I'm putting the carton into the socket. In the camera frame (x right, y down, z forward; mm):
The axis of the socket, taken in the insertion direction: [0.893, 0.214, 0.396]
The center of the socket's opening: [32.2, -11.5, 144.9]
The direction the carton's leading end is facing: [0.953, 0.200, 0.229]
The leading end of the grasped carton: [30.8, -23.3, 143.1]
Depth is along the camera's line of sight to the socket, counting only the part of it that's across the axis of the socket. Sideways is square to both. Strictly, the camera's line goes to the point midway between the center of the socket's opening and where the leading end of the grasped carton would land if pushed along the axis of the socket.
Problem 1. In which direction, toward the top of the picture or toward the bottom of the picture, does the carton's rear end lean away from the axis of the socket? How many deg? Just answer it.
3° down

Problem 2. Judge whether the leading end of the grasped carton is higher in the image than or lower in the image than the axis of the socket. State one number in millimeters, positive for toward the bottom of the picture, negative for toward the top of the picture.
-11

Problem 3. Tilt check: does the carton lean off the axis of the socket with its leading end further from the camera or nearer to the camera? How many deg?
10° nearer
